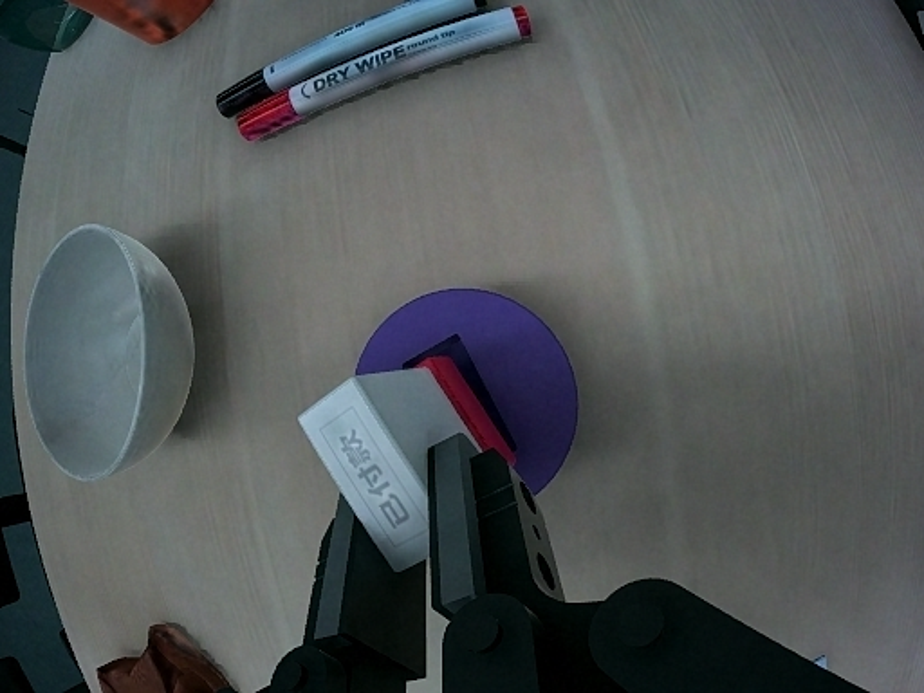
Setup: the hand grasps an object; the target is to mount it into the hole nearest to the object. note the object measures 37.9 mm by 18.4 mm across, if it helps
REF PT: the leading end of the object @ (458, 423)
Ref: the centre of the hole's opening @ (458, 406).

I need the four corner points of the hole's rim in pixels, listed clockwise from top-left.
(400, 364), (457, 332), (518, 449), (458, 478)
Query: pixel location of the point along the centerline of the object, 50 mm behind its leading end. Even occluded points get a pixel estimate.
(403, 459)
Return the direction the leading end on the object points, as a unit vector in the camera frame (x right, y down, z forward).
[0.22, 0.00, 0.98]
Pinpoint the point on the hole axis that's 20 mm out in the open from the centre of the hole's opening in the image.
(441, 412)
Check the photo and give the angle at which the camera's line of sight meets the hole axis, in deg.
14°
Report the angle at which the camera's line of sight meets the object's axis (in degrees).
16°
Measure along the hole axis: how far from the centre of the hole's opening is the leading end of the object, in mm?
Unclear when looking along the axis: about 1 to 16 mm. A side view would help.
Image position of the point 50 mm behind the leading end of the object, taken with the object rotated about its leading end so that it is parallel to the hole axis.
(402, 452)
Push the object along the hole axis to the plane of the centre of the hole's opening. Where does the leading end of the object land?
(460, 422)
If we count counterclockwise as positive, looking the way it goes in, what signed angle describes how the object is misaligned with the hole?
6°
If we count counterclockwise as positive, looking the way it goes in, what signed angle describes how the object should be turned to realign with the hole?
-6°
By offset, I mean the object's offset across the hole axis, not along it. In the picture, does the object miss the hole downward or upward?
It misses downward in the picture.
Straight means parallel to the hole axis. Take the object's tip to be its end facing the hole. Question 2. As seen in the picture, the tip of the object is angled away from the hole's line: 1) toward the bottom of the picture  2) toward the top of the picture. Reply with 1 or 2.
2
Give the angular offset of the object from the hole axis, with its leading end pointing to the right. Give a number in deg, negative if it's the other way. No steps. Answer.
0
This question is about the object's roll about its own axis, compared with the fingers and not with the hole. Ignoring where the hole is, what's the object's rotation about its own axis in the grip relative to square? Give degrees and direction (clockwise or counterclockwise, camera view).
6° counterclockwise
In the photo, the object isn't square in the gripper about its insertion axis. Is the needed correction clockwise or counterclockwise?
Clockwise
